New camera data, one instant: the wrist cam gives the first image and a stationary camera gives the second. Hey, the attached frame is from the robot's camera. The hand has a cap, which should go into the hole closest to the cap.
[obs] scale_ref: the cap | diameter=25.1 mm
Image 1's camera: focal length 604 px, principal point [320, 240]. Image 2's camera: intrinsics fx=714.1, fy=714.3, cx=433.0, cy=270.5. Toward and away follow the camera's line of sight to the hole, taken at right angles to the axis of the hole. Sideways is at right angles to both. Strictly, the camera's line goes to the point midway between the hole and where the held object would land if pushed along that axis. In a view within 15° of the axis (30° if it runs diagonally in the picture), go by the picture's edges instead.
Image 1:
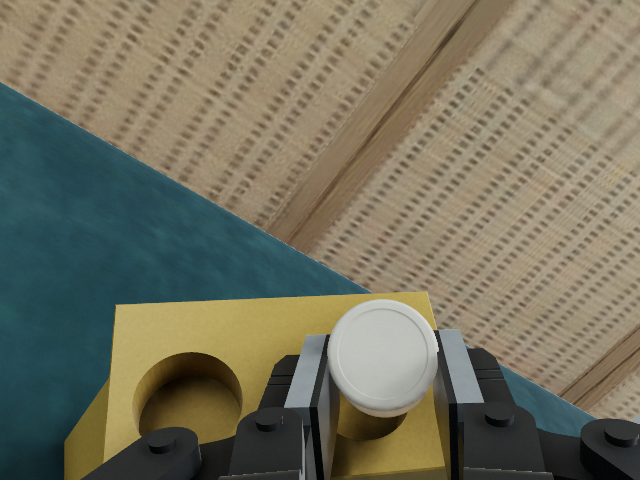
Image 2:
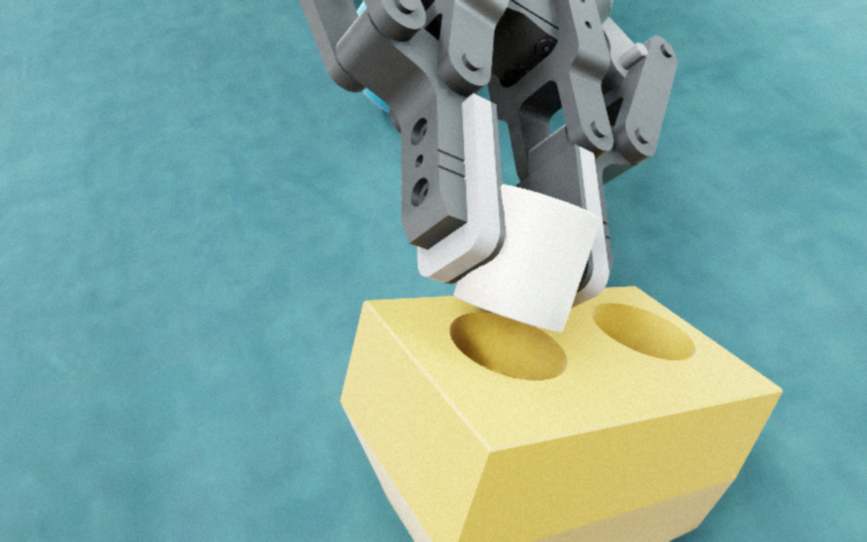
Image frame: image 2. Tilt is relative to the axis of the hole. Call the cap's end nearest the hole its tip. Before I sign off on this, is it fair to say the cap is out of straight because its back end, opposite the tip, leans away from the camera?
Yes

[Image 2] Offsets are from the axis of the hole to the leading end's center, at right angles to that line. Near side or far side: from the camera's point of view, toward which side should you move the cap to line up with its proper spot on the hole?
Far side

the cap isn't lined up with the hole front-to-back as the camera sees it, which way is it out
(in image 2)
forward, toward the camera

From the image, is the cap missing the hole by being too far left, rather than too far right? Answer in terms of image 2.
Yes
